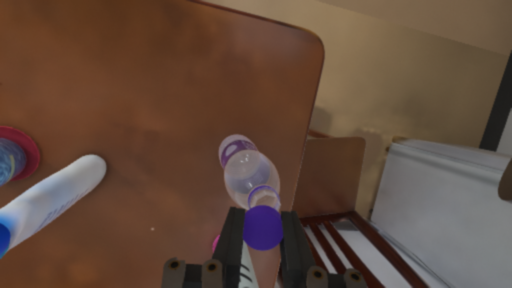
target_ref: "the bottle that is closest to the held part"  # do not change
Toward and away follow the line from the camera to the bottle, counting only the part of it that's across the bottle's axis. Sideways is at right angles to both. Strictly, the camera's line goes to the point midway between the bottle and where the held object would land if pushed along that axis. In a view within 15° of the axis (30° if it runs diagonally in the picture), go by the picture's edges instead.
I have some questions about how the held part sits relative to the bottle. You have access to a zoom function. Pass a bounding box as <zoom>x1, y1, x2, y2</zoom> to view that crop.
<zoom>210, 180, 310, 280</zoom>
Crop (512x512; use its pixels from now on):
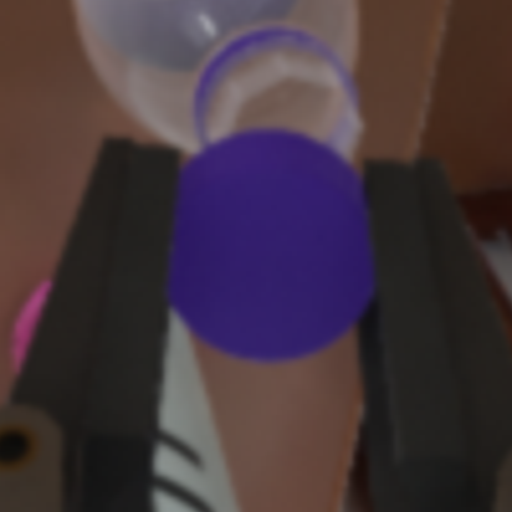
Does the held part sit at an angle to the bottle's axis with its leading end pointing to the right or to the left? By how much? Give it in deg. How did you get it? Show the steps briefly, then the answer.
Leading end at [267, 225]
10 mm back along its center line: [268, 262]
If it were straight, that would be at [284, 262]
The difference has a component of 14.3 px to the left
At about 6.89 px/mm, that's 14.3 / 6.89 = 2.1 mm
Its rear end leans asin(2.1 / 10) = 12° that way, so its leading end points to the right
So: 12° right
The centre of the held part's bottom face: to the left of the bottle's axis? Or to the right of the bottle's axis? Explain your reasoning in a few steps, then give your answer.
Leading end at [267, 225], bottle at [291, 139]
Gap along the axis ≈ 29.5 mm
Pushed straight on, it lands at [228, 136]
Its miss has a component of 55.0 px to the left
Scale that way ≈ 5.58 px/mm
Offset = 55.0 / 5.58 = 9.9 mm
So: left
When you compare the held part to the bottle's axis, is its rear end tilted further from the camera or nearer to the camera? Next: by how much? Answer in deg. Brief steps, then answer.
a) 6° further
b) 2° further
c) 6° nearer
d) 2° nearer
Leading end at [267, 225]
10 mm back along its center line: [268, 262]
If it were straight, that would be at [284, 262]
The difference has a component of 5.7 px nearer to the camera
At about 5.87 px/mm, that's 5.7 / 5.87 = 1.0 mm
Its rear end leans asin(1.0 / 10) = 6° that way, so its leading end points further from the camera
So: c
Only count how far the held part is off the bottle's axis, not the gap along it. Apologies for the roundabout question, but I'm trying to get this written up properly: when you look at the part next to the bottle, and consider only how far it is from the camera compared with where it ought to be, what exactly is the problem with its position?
It's too close to the camera
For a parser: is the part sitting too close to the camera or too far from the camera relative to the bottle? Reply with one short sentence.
It is too close to the camera.
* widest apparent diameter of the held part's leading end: 211 px
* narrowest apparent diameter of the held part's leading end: 190 px
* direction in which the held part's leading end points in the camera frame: [0.02, -0.21, 0.98]
